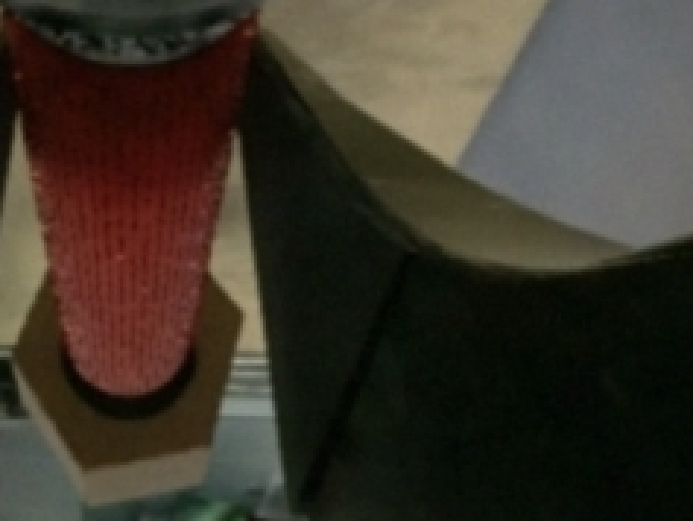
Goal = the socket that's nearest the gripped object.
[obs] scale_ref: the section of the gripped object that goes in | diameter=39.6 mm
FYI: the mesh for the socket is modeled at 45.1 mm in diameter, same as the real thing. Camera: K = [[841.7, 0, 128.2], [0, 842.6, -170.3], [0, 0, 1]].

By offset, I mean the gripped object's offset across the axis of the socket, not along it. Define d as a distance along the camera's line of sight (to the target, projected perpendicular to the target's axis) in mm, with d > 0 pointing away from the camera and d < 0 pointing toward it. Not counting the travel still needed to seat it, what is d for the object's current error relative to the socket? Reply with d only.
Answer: -3.0
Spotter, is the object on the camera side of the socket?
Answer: Yes
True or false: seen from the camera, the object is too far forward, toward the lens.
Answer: True
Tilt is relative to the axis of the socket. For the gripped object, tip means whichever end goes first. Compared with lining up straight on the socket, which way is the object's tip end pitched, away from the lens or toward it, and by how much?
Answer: Away from the lens, 3°
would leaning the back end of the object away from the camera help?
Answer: yes
